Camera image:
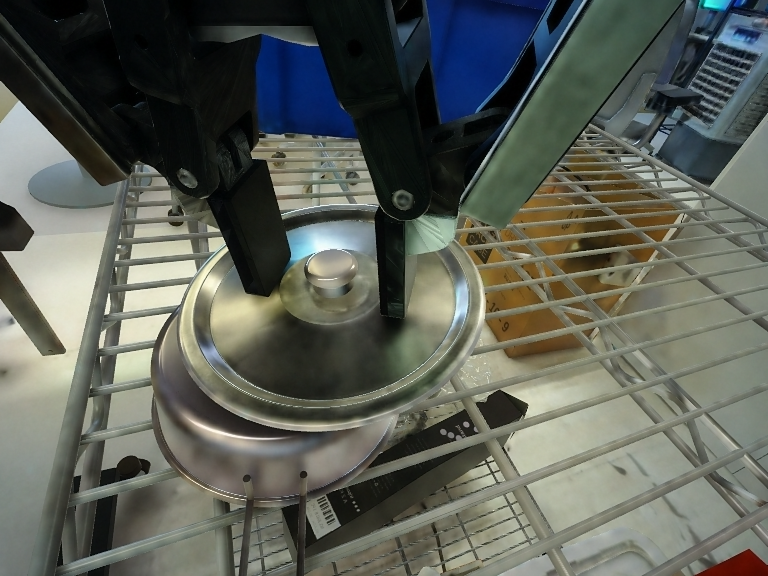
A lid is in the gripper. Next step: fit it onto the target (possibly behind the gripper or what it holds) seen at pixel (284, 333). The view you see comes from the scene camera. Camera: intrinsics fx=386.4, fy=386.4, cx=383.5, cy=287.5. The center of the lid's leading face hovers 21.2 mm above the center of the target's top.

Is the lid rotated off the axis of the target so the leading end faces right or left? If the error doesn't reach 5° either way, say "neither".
right
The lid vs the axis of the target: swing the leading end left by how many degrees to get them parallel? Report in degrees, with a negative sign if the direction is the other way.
10
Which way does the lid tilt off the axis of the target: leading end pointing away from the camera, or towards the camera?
away
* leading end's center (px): (335, 292)
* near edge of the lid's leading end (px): (341, 407)
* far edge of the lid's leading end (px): (331, 220)
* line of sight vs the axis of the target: 41°
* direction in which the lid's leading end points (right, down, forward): [0.02, 0.70, 0.71]
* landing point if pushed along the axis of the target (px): (331, 333)
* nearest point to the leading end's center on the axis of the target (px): (282, 290)
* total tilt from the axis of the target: 10°
